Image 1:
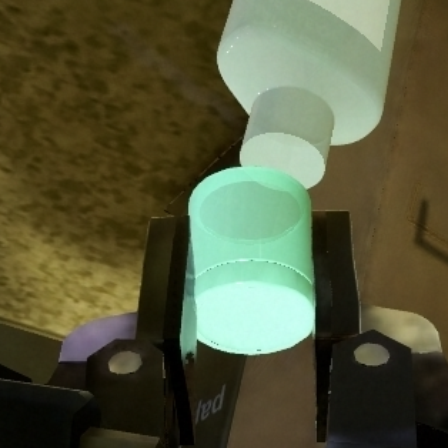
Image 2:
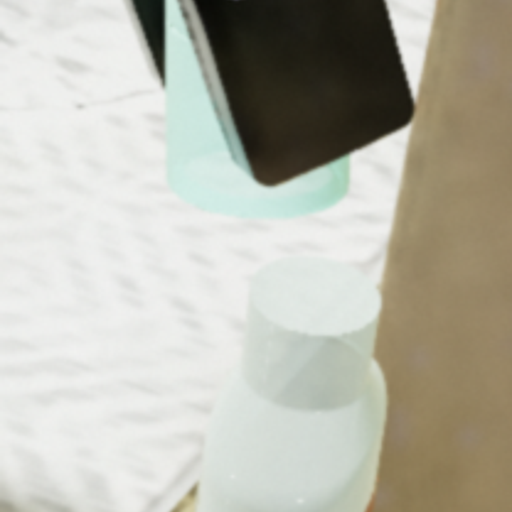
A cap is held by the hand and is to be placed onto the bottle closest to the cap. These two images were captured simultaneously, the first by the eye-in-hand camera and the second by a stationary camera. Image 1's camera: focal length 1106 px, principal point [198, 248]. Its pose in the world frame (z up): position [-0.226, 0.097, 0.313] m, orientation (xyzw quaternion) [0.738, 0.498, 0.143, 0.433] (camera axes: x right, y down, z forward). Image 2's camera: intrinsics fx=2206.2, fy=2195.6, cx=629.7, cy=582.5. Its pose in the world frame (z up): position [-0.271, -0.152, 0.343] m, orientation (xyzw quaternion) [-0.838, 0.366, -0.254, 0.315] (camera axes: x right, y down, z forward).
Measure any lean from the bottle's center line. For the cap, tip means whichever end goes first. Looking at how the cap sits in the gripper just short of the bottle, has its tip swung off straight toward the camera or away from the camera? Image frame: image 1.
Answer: Its tip has swung 2° away from the camera.

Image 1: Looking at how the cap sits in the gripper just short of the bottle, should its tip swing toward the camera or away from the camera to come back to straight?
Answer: Its tip should swing 2° toward the camera.
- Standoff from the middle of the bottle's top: 21 mm
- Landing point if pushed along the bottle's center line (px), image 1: [270, 124]
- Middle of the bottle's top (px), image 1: [282, 162]
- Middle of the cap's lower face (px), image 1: [249, 205]
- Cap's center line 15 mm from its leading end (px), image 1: [250, 271]

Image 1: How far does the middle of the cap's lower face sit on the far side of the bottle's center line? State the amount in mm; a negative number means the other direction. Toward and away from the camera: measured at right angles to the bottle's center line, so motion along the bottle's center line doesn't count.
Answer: -10

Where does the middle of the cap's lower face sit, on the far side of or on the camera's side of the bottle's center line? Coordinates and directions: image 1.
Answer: Camera's side
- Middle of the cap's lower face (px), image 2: [258, 183]
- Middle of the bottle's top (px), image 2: [315, 294]
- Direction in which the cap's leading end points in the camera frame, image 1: [0.02, -0.80, 0.60]
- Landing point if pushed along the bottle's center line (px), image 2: [245, 315]
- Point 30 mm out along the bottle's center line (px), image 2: [339, 101]
